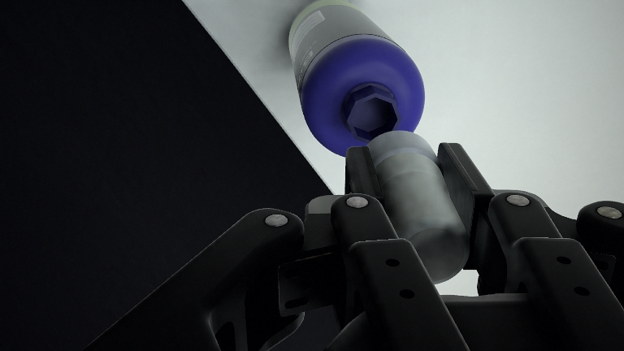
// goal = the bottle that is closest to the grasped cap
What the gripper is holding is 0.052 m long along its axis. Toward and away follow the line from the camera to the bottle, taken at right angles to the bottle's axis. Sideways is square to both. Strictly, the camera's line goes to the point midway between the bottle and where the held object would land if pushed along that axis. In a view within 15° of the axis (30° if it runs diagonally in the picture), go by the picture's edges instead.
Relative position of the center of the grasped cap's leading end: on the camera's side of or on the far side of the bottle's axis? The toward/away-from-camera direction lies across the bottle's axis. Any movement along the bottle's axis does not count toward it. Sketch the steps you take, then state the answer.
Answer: Leading end at (396, 166), bottle at (374, 119)
Gap along the axis ≈ 29.6 mm
Pushed straight on, it lands at (378, 134)
Its miss has a component of 15.4 px away from the camera
Scale that way ≈ 2.55 px/mm
Offset = 15.4 / 2.55 = 6.0 mm
Answer: far side
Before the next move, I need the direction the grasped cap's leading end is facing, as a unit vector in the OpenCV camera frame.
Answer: [-0.03, -0.42, 0.91]
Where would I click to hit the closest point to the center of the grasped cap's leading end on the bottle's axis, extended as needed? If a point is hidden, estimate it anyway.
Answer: (391, 149)
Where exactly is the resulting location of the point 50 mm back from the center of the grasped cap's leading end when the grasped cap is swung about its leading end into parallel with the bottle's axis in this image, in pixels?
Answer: (441, 249)
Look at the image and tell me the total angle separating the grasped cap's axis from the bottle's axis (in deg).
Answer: 3°
